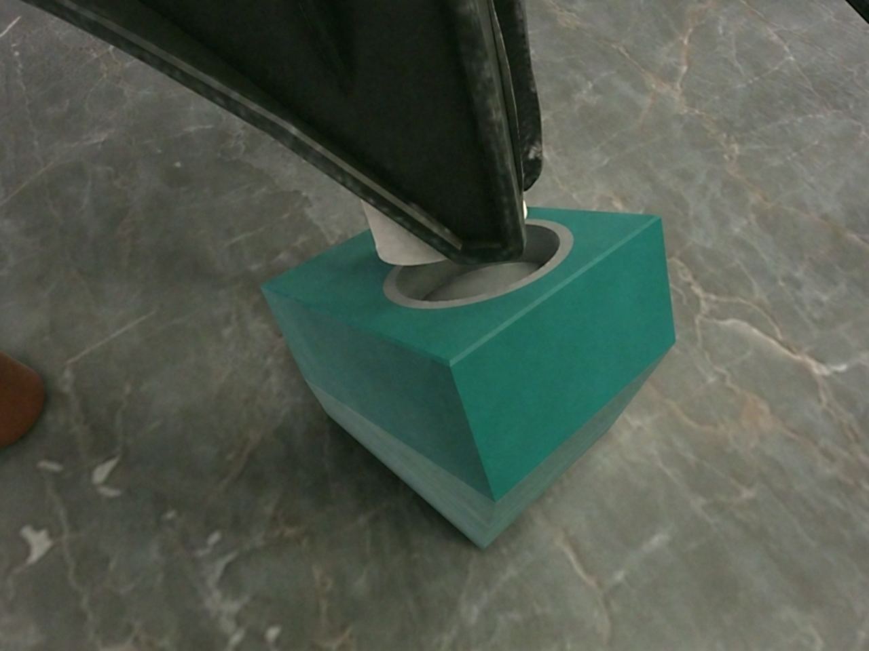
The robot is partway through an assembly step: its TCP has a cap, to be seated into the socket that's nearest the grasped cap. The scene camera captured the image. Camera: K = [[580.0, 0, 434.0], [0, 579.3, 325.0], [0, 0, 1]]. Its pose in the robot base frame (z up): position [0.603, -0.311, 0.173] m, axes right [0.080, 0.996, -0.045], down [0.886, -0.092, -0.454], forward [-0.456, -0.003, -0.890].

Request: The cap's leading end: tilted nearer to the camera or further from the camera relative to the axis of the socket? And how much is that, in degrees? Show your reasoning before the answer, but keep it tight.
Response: If it were straight, the cap would be seen about 72° from end-on
It's seen about 73° from end-on
Its tail end leans 73 - 72 = 1° further from the camera, so its leading end points nearer to the camera
=> Nearer, 1°
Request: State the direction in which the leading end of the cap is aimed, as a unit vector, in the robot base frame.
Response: [0.58, 0.20, -0.79]
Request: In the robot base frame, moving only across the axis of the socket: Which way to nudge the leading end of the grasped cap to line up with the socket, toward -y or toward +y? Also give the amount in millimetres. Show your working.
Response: Move to the right ≈ 3.0 mm, along [-0.13, 0.98, 0.16]
Move further from the camera ≈ -3.6 mm, along [-0.81, -0.01, -0.58]
y: 3.0 × 0.98 + -3.6 × -0.01 = 3.0 mm
=> +y, 3.0 mm
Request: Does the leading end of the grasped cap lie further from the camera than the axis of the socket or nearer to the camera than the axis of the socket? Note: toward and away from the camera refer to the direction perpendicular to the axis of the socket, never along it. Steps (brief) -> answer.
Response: Leading end at (451, 231), socket at (475, 259)
Gap along the axis ≈ 5.7 mm
Pushed straight in, it lands at (459, 257)
Its miss has a component of 6.5 px further from the camera
Scale that way ≈ 1.81 px/mm
Offset = 6.5 / 1.81 = 3.6 mm
=> Further
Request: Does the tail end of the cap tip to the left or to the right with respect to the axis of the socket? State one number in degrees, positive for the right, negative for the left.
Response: 0
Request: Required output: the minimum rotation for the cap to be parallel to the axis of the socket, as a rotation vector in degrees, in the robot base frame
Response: [0, 1, 0]
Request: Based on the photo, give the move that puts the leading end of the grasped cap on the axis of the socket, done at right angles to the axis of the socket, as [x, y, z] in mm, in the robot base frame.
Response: [2.5, 3.0, 2.6]
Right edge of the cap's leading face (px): (525, 209)
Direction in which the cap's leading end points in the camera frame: [0.28, 0.86, 0.44]
